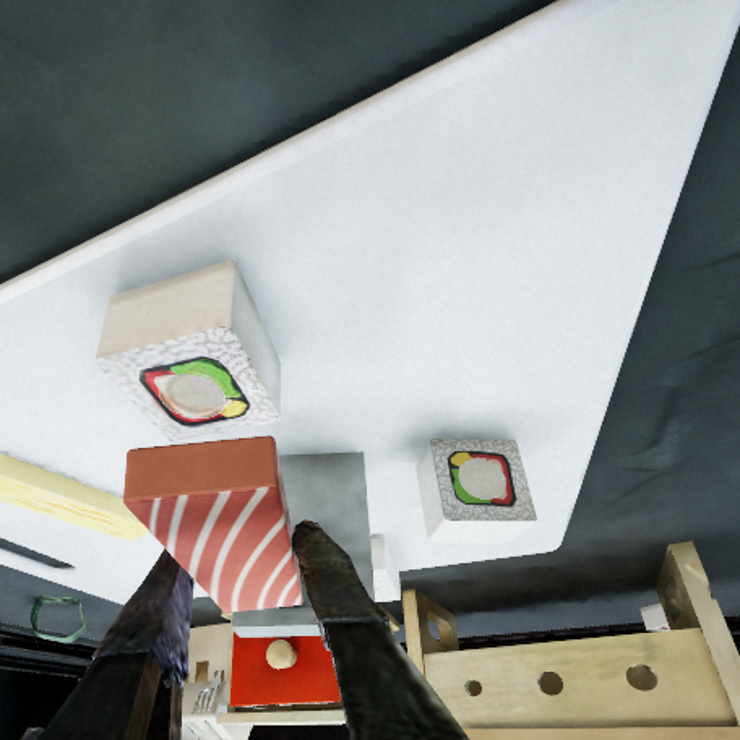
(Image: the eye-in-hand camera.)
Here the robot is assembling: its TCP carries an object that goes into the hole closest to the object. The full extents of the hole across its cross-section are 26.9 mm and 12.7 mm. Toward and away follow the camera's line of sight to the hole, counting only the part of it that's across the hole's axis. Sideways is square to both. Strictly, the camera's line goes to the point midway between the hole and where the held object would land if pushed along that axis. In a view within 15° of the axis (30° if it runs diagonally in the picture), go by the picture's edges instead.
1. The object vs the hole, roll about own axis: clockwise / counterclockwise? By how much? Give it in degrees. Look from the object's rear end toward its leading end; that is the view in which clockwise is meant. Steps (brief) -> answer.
Across its leading end, its midline runs from (223,597) to (301,588)
Matched to the hole, that would run from (223,593) to (301,592)
So it's rolled about 5° counterclockwise
So: 5° counterclockwise
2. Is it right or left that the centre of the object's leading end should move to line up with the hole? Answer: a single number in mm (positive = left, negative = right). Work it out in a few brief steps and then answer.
Leading end at (262,593), hole at (292,591)
Gap along the axis ≈ 23.9 mm
Pushed straight in, it lands at (271,611)
Its miss has a component of 26.0 px left
Scale that way ≈ 2.71 px/mm
Offset = 26.0 / 2.71 = 9.6 mm
So: -9.6
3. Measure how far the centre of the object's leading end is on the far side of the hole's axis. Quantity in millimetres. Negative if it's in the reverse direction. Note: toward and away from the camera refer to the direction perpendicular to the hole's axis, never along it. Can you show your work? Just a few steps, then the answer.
Leading end at (262,593), hole at (292,591)
Gap along the axis ≈ 23.9 mm
Pushed straight in, it lands at (271,611)
Its miss has a component of 10.6 px toward the camera
Scale that way ≈ 2.6 px/mm
Offset = 10.6 / 2.6 = 4.1 mm
So: -4.1
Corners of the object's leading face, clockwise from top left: (223,580), (300,572), (303,605), (224,613)
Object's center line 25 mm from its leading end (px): (250,567)
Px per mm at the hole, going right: 2.7
